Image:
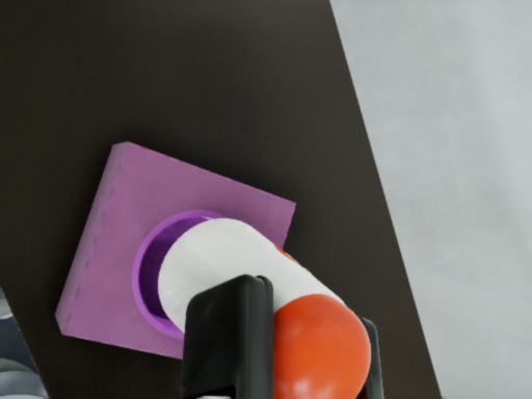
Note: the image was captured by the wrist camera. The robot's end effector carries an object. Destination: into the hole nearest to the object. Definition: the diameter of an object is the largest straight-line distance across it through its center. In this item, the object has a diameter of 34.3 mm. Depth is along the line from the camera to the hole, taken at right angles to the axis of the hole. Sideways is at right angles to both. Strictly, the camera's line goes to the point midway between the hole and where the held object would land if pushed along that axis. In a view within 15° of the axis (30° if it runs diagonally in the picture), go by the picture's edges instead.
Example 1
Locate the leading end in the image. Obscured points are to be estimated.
(212, 273)

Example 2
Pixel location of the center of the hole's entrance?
(197, 274)

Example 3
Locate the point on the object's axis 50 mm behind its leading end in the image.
(313, 363)

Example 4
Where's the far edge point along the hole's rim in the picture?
(244, 298)

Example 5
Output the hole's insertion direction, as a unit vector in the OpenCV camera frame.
[-0.42, -0.04, 0.91]

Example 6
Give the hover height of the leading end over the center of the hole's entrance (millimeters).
9.0 mm

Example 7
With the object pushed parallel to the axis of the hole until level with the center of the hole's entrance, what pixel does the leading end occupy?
(202, 268)

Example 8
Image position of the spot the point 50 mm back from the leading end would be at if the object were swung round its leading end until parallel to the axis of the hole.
(294, 312)

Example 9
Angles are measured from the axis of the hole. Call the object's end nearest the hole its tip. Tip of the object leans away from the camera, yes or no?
No

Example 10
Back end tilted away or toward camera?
away

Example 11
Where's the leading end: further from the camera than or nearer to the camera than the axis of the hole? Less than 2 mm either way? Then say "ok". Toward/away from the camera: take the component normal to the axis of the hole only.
ok

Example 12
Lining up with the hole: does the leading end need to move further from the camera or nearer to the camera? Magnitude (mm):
Nearer, 0.5 mm
